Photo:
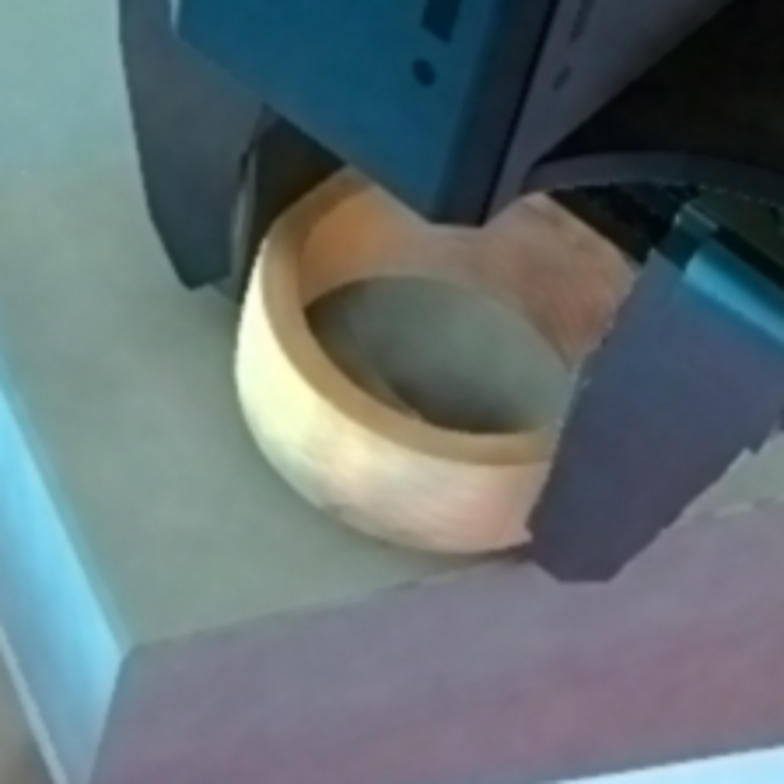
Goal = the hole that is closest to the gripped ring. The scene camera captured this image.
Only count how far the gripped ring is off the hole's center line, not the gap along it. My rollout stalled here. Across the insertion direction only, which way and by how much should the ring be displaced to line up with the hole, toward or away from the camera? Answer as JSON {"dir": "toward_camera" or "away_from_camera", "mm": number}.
{"dir": "away_from_camera", "mm": 17.9}

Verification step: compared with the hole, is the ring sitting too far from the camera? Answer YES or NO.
NO

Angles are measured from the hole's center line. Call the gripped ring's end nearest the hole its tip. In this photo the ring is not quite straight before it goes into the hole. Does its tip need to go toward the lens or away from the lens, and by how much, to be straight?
Toward the lens, 3°

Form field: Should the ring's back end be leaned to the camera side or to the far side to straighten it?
The back end should be leaned 3° to the far side.

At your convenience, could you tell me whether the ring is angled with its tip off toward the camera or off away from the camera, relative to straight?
Away

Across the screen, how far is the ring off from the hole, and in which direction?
6.9 mm to the left

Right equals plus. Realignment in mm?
6.9 mm

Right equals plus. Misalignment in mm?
-6.9 mm
